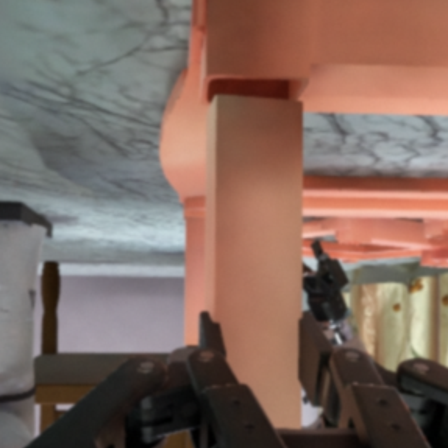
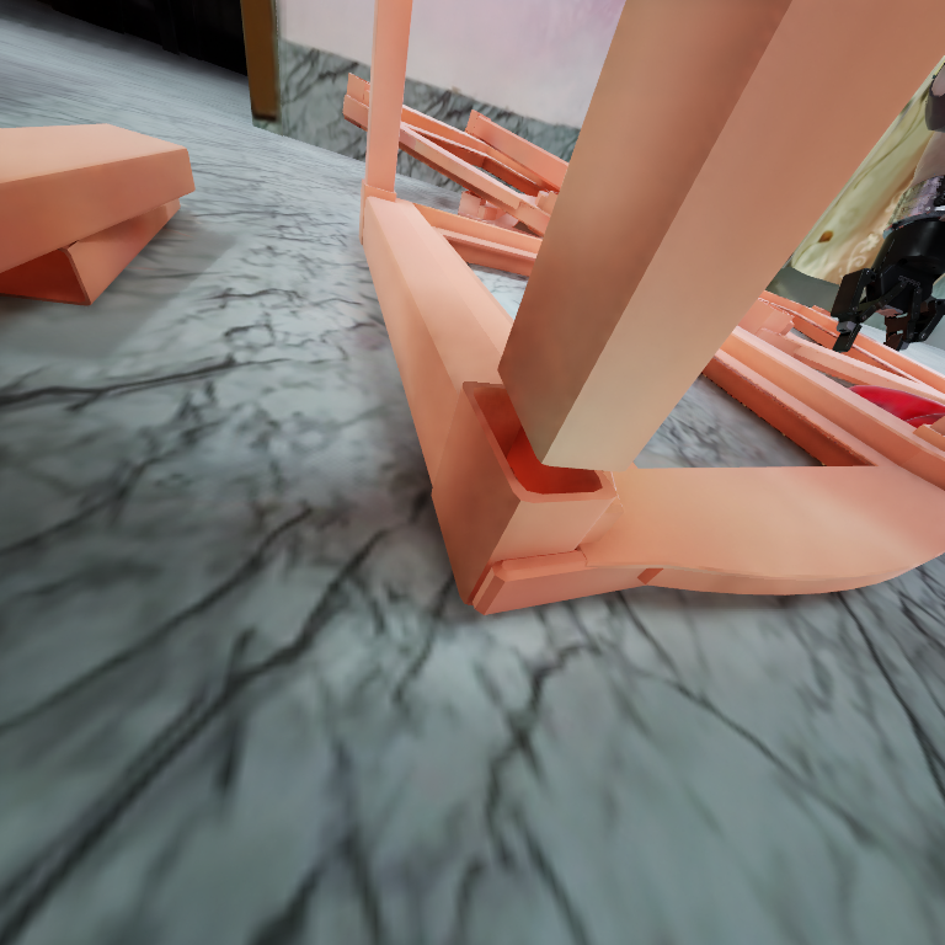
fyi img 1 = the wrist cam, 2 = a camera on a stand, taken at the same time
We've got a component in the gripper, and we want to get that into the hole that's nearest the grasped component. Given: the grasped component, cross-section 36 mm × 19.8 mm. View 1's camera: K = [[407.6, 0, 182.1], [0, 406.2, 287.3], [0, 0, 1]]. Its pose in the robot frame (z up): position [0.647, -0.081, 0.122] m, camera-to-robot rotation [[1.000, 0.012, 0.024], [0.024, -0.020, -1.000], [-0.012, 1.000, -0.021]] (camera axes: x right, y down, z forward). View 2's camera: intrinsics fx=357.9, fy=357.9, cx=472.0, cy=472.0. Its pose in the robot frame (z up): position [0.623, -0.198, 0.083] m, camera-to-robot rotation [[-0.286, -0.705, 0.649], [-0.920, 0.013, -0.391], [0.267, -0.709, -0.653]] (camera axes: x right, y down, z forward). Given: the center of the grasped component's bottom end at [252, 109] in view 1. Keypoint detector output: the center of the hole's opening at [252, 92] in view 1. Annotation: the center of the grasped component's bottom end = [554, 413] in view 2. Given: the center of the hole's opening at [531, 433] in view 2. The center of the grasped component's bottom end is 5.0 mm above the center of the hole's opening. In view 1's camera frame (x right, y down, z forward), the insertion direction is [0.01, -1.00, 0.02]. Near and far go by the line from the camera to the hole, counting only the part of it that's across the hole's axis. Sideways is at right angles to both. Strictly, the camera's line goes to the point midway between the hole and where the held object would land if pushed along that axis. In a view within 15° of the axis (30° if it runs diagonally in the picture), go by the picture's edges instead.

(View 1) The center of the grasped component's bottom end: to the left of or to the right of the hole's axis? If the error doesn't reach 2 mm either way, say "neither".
neither
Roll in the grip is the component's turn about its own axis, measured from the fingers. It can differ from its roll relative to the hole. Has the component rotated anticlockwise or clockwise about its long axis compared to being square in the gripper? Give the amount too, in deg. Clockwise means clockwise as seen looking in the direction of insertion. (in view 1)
Clockwise, 7.5°
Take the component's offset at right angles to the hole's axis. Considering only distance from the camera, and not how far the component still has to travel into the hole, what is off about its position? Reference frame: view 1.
It is too far from the camera
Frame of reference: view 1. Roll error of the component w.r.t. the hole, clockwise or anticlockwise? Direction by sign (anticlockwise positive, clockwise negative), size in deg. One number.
-6.6
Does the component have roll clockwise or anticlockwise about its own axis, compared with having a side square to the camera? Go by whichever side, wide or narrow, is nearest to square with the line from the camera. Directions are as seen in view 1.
Clockwise
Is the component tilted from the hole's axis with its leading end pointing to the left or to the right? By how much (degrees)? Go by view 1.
Left, 0.1°
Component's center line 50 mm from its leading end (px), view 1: [252, 229]
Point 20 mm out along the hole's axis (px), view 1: [251, 141]
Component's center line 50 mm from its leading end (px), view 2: [711, 105]
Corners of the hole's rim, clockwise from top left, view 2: [467, 385], [537, 391], [610, 492], [523, 495]
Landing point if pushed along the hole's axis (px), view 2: [545, 430]
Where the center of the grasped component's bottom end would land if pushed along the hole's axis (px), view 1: [253, 97]
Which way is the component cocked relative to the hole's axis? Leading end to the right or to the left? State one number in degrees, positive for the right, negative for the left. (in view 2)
0.0
